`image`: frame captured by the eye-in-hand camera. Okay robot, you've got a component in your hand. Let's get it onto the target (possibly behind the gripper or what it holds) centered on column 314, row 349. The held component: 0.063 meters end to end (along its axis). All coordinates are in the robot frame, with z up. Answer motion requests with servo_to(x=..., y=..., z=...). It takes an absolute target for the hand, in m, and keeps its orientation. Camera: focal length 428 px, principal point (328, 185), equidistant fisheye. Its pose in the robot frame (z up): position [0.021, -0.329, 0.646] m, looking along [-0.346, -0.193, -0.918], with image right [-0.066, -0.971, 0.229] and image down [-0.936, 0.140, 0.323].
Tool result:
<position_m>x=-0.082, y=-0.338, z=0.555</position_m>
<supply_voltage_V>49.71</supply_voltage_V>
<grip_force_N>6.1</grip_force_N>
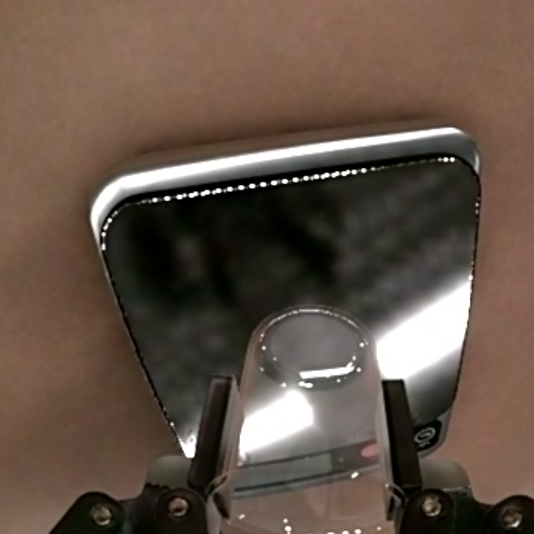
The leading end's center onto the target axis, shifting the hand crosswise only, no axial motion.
servo_to(x=-0.098, y=-0.341, z=0.555)
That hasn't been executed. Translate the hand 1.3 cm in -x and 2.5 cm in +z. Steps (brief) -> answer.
Now at x=-0.082, y=-0.338, z=0.555
Move by x=-0.013, y=0.000, z=0.025
x: -0.082 - 0.013 = -0.095
y: -0.338 + 0.000 = -0.338
z: 0.555 + 0.025 = 0.580
Final answer: servo_to(x=-0.095, y=-0.338, z=0.580)
